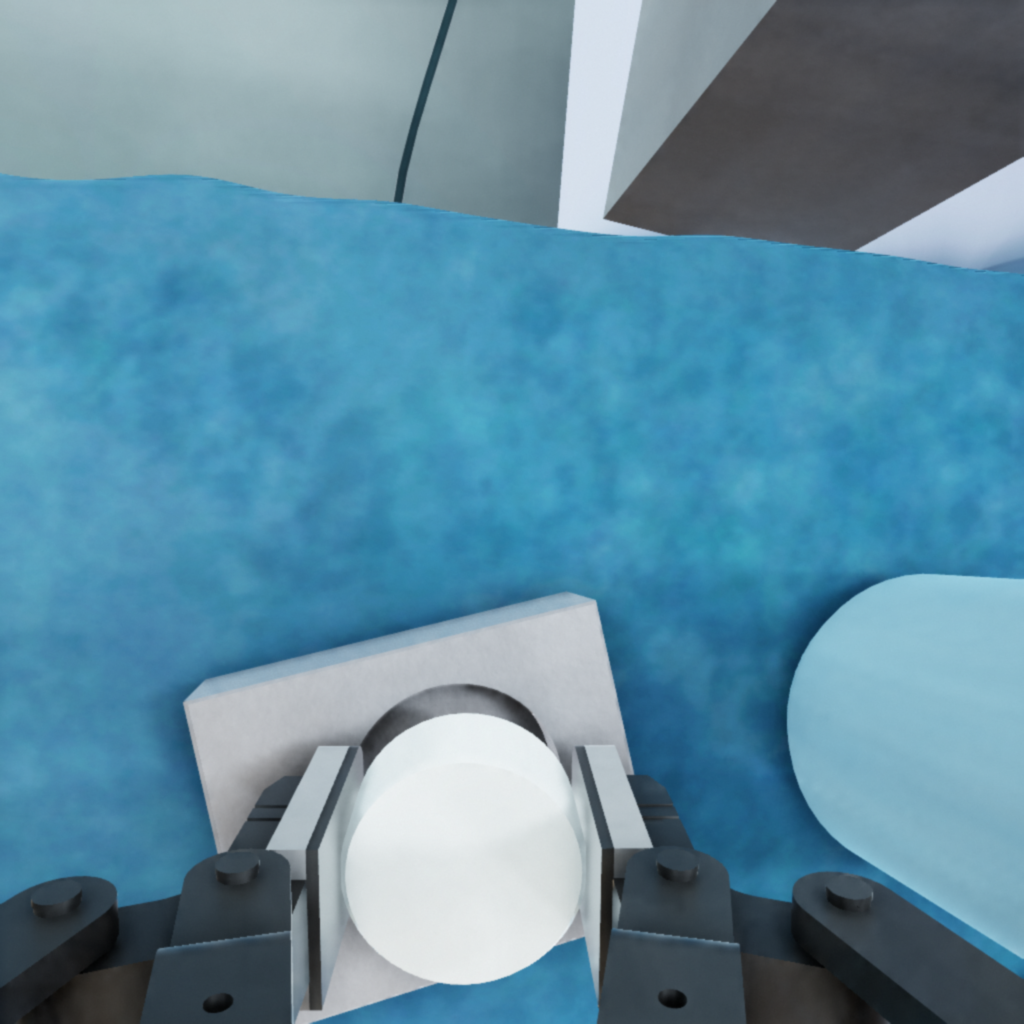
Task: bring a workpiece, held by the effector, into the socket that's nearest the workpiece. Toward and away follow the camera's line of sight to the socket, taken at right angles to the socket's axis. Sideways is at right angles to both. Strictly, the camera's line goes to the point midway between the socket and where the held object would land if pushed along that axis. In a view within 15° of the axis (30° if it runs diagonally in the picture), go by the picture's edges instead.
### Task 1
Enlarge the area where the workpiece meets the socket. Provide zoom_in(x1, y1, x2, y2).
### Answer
zoom_in(240, 560, 670, 990)
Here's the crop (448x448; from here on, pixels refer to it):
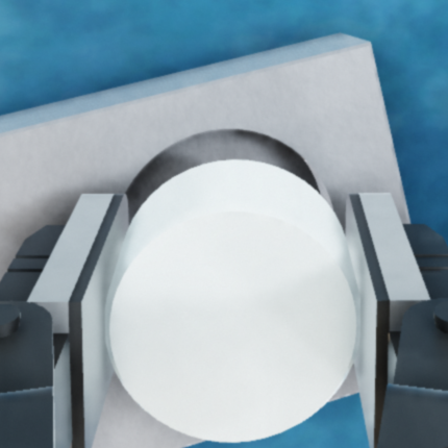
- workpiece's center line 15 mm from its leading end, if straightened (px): x=248, y=304
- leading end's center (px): x=235, y=270
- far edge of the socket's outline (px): x=266, y=347
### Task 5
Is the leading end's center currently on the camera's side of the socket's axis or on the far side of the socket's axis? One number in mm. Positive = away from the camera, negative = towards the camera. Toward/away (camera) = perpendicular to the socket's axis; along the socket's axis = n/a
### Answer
0.5
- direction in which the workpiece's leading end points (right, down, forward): [-0.04, -0.13, 0.99]
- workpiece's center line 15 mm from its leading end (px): x=234, y=320
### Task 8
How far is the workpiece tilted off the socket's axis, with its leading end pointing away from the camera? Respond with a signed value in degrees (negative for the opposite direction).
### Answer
-6
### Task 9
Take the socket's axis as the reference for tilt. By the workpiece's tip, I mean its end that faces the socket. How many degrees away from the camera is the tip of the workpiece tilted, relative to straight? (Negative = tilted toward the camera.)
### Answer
-6°
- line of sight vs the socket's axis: 18°
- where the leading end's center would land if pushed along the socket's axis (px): x=226, y=246
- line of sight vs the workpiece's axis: 27°
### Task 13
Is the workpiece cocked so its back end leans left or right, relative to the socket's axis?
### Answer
left
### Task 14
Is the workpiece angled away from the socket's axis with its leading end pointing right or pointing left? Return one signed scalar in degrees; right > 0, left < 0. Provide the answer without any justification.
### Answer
10
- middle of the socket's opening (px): x=226, y=243
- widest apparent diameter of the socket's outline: 234 px
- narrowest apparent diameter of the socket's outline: 220 px
